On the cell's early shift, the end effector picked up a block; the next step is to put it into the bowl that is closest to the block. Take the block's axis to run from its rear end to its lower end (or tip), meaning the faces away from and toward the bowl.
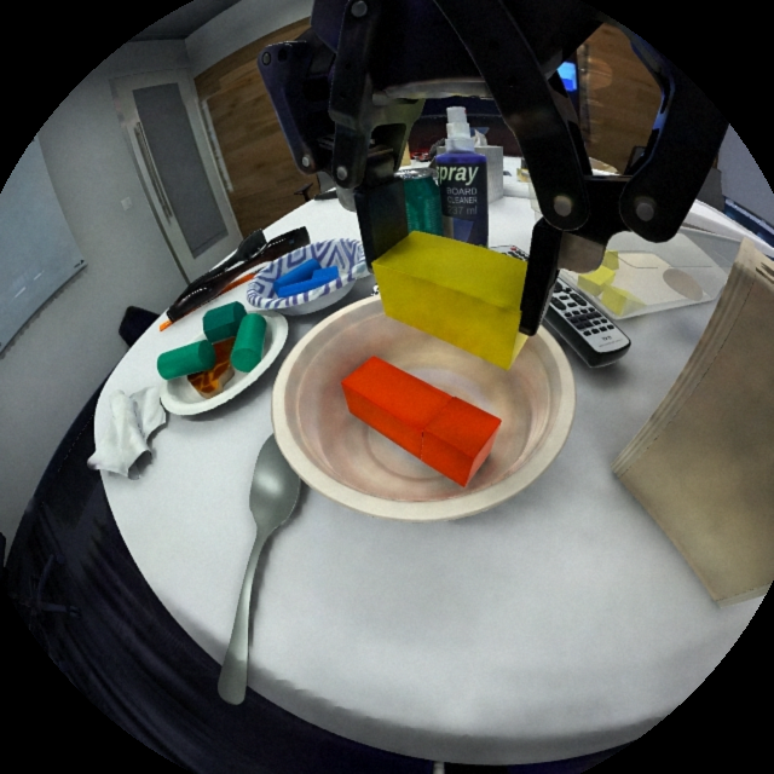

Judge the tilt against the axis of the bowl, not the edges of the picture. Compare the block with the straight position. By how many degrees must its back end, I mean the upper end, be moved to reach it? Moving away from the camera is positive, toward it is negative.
+9°

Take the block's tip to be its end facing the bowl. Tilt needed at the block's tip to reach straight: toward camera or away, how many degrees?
Toward, 9°

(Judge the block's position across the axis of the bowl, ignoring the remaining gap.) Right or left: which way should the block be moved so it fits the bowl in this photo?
left

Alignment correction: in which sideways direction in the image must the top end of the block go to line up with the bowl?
Right
